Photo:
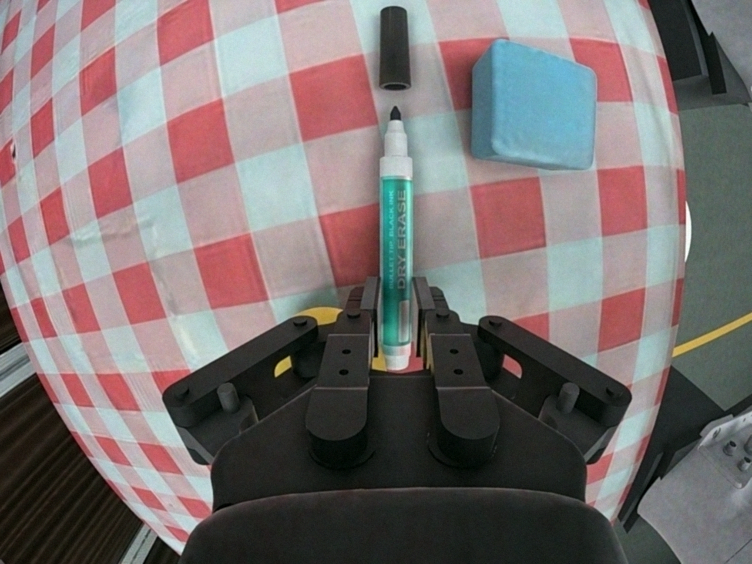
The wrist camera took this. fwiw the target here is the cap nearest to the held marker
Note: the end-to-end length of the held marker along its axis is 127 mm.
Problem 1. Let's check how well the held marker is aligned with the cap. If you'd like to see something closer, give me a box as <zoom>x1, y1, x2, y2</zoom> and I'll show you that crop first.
<zoom>330, 60, 430, 160</zoom>
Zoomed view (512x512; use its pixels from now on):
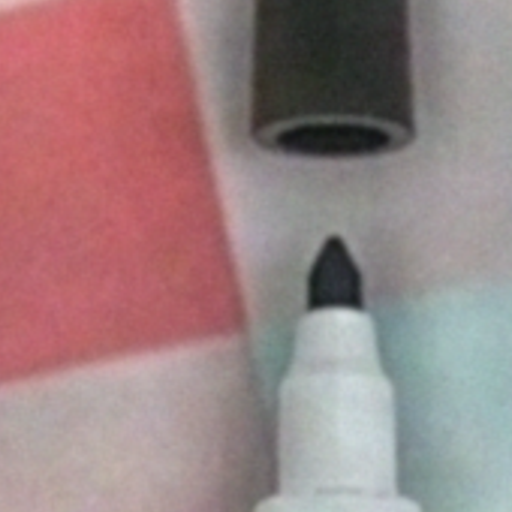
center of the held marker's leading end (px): (334, 237)
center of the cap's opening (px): (333, 138)
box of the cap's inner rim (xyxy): [276, 122, 390, 152]
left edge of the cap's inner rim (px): (275, 138)
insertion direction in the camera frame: [-0.01, -0.95, -0.30]
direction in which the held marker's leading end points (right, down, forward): [-0.01, -0.98, -0.18]
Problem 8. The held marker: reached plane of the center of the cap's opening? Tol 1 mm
no
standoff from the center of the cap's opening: 11 mm
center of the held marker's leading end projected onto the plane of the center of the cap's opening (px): (332, 125)
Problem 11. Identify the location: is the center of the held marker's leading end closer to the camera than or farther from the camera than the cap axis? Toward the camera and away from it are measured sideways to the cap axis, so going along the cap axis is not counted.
closer
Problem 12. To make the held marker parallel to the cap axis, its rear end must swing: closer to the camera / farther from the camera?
farther
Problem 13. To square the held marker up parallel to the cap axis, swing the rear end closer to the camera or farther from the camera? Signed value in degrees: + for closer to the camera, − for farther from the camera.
-7
